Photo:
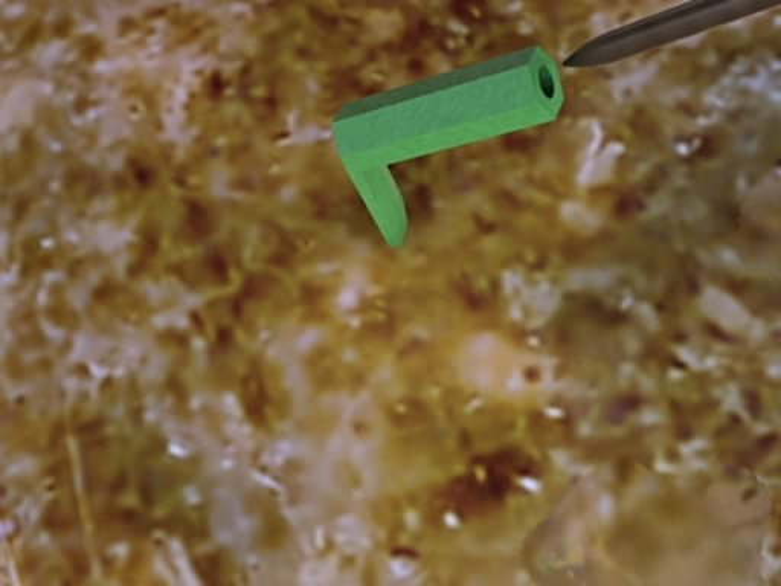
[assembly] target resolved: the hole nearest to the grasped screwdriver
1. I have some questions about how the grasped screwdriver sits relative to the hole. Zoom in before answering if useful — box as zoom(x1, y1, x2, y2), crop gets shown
zoom(500, 0, 700, 200)
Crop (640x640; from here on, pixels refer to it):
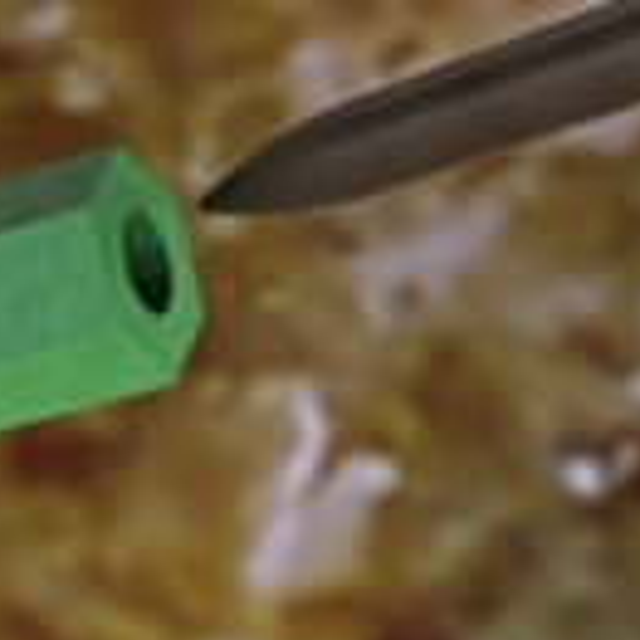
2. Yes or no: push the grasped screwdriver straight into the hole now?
No. Swing the grasped screwdriver's back end 3 degrees toward the bottom of the picture and 16 degrees to the far side, pivoting on its leading end. Shift the grasped screwdriver 2.3 mm toward the bottom of the picture and 1.9 mm to the near side. Then push it straight in.
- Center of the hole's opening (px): (147, 263)
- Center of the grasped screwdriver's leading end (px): (204, 205)
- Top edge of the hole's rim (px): (133, 210)
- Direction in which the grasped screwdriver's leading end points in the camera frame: [-0.64, 0.13, 0.75]
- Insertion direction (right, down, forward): [-0.82, 0.16, 0.55]
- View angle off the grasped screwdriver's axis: 51 degrees
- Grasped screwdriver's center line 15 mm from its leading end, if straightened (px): (440, 137)
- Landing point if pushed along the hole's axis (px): (150, 221)
